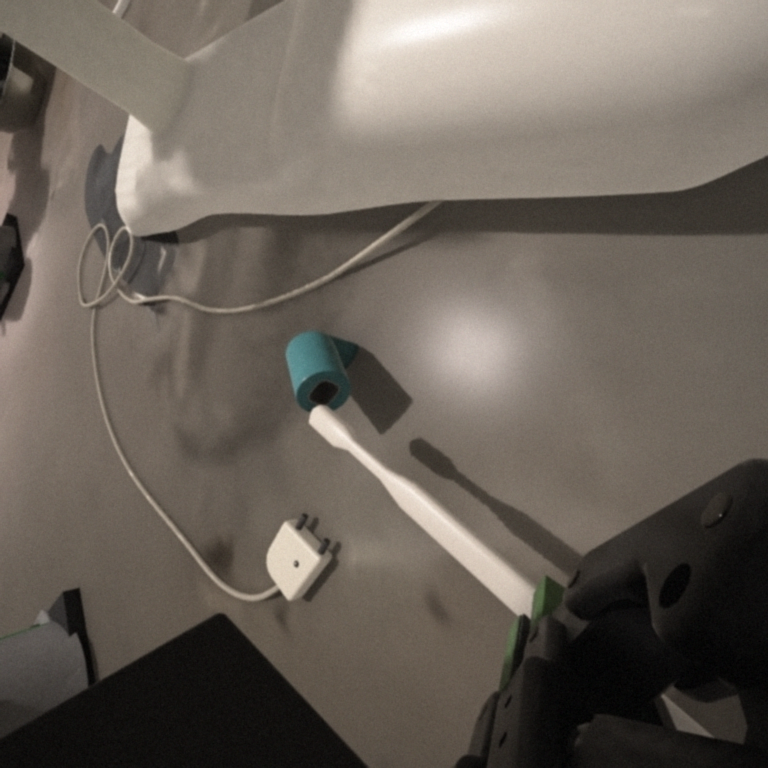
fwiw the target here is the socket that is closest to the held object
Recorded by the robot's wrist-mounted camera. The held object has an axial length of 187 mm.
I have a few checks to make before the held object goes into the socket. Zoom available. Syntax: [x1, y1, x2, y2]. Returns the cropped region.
[250, 360, 370, 480]
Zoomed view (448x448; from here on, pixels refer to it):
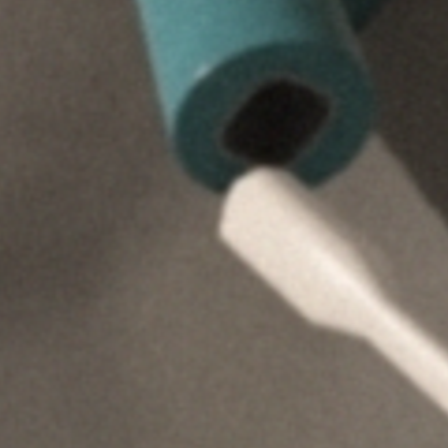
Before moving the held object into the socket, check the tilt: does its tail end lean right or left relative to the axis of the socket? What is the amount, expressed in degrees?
Right, 24°
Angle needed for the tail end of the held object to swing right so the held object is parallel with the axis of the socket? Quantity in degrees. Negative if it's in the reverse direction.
-24
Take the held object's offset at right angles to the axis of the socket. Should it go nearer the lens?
No
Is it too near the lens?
Yes
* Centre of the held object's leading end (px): (241,192)
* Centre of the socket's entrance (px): (276,124)
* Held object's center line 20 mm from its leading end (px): (326,268)
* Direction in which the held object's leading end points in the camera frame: [-0.66, -0.46, 0.59]
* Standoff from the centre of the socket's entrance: 15 mm
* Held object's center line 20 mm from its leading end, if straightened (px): (269,294)
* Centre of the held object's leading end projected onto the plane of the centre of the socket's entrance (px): (221,122)
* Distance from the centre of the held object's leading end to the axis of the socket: 8 mm
